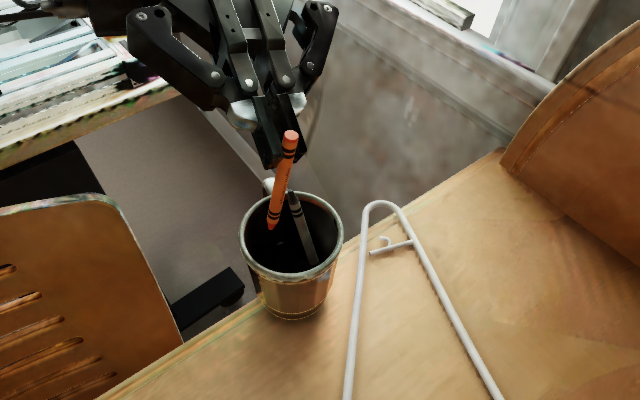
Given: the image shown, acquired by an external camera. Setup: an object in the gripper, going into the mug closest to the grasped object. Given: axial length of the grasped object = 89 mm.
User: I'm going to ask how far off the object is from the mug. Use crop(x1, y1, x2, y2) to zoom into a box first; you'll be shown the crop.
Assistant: crop(190, 110, 410, 330)
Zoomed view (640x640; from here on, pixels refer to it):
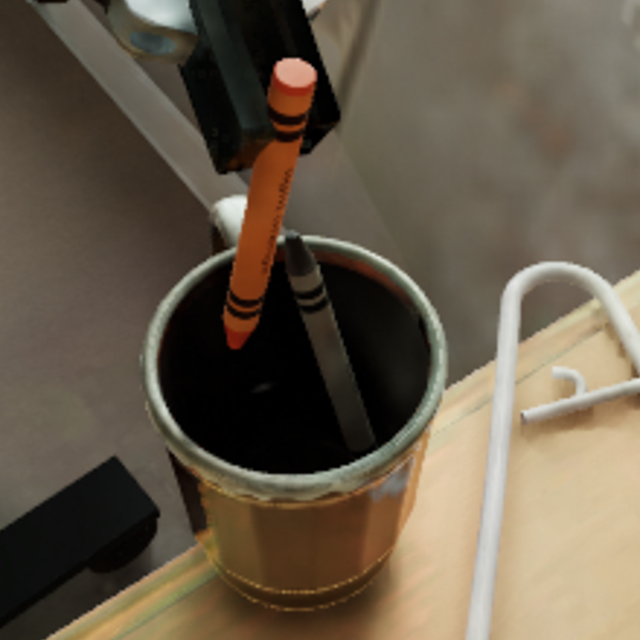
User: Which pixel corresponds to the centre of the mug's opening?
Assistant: (294, 350)
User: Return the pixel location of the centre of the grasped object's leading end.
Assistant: (234, 344)
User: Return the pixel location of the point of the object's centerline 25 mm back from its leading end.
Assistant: (248, 282)
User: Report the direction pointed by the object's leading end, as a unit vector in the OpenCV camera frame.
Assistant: [-0.22, 0.61, 0.76]
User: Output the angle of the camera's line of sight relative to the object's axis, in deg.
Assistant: 35 degrees
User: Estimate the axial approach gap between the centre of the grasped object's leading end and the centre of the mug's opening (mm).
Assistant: 1 mm
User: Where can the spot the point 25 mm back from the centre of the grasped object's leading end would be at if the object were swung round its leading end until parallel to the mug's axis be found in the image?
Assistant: (228, 280)
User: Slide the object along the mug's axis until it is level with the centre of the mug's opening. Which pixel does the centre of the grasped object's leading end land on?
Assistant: (235, 346)
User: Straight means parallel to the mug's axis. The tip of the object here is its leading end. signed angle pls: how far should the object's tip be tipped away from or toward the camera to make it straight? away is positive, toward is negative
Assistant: -2°
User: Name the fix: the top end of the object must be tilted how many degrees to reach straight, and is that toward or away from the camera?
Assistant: 2 degrees away from the camera
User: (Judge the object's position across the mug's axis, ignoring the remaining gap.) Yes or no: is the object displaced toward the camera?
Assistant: No
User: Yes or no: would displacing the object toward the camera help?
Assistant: Yes
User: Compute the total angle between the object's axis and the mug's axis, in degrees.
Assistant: 10 degrees
